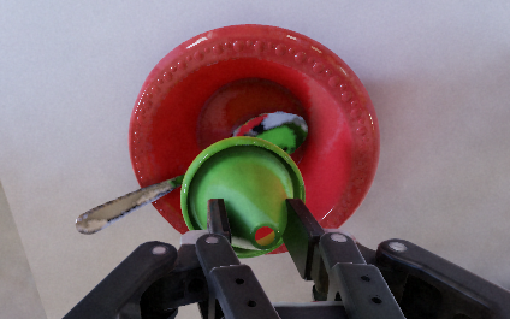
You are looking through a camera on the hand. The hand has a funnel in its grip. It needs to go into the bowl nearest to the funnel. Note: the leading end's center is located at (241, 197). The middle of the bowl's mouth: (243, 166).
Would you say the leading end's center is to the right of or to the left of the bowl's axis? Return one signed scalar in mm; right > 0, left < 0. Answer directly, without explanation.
2.8
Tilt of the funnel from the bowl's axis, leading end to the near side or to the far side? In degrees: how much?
Far side, 22°
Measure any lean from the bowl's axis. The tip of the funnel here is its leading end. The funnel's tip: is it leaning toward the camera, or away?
away
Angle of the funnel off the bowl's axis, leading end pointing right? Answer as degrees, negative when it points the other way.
-10
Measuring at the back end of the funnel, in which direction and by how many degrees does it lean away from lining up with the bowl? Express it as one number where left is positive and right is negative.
-10°
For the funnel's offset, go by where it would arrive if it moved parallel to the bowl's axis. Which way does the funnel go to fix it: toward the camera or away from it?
Toward the camera, 10.4 mm.
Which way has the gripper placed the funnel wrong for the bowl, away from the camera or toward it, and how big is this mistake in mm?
Away from the camera, 10.4 mm.
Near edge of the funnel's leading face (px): (251, 136)
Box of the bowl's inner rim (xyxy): [138, 46, 363, 251]
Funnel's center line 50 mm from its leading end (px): (257, 223)
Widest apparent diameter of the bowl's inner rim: 225 px
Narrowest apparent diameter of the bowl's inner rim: 203 px
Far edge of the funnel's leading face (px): (232, 253)
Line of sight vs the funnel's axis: 16°
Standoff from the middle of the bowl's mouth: 17.6 mm
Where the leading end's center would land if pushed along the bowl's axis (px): (244, 182)
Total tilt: 24°
